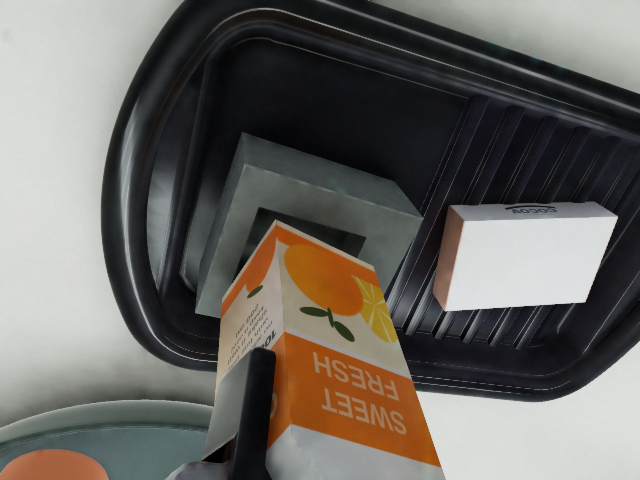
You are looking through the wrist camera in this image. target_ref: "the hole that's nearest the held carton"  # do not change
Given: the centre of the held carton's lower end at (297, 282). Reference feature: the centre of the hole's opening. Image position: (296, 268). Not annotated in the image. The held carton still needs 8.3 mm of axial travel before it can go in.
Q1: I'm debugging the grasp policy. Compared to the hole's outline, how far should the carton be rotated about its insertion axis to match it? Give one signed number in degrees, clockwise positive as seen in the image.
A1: -11°

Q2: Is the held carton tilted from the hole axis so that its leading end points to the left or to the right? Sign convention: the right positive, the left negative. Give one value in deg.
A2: 3

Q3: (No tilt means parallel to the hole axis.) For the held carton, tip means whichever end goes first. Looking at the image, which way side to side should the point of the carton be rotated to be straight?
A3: Left

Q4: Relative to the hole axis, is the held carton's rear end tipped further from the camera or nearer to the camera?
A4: further

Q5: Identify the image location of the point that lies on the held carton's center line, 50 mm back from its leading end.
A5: (313, 403)

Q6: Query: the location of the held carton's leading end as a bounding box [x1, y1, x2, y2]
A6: [221, 218, 374, 335]

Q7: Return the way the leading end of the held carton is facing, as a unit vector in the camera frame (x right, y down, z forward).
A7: [-0.12, -0.56, 0.82]

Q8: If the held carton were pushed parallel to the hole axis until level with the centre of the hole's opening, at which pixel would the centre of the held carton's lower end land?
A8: (294, 269)
